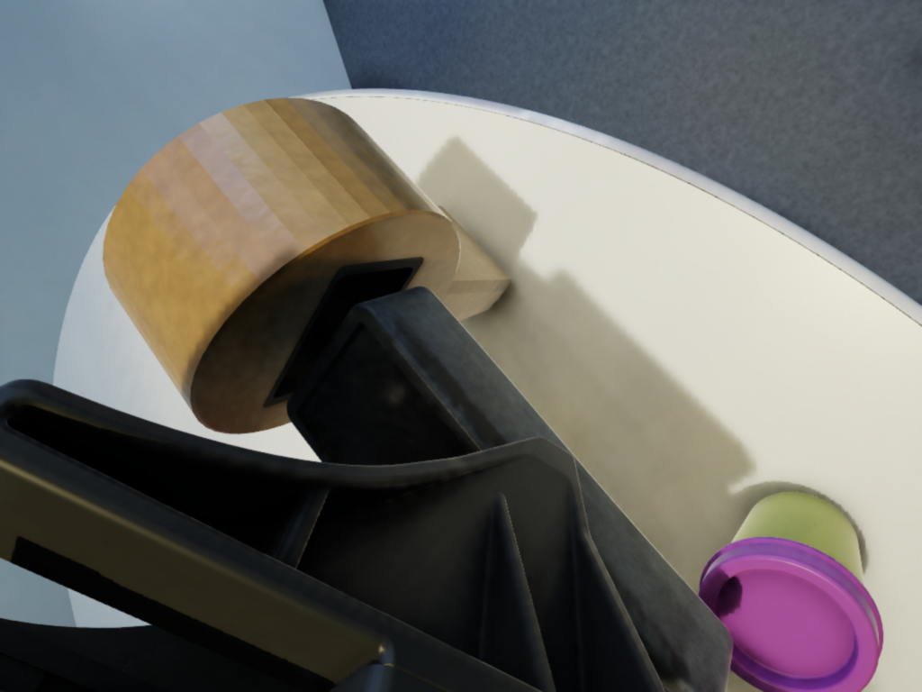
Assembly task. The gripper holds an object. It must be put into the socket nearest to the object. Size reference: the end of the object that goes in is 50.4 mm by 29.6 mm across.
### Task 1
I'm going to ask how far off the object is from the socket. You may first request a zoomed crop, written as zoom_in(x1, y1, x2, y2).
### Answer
zoom_in(170, 170, 530, 530)
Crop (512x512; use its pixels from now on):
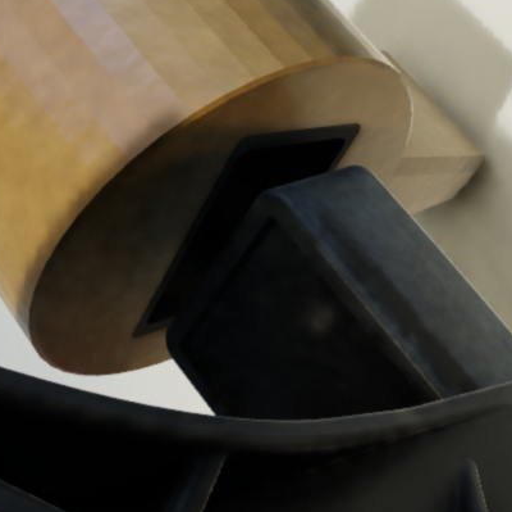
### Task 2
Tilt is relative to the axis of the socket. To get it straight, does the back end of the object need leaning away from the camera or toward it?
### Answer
Toward the camera
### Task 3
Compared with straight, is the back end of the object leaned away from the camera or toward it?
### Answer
Away from the camera
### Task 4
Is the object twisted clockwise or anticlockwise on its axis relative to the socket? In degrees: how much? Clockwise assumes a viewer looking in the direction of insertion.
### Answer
0°
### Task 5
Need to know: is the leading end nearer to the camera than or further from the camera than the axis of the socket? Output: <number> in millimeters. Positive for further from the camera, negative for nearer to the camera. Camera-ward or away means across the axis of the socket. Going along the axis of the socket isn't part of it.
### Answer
-8.3
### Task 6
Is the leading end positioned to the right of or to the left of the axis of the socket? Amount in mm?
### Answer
left, 0.1 mm
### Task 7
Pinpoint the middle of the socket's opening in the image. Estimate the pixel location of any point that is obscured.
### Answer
(245, 232)
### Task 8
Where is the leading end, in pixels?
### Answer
(256, 246)
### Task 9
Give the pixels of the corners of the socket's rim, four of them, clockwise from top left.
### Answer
(240, 151), (349, 136), (249, 292), (144, 326)
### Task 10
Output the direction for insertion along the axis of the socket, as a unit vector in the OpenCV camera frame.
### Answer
[-0.63, -0.72, 0.28]
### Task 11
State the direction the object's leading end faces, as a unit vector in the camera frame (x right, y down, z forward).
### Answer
[-0.65, -0.74, 0.19]
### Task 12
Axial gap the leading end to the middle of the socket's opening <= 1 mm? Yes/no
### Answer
no
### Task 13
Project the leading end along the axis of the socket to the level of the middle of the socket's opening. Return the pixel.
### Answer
(234, 219)
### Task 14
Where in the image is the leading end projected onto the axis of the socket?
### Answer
(267, 258)
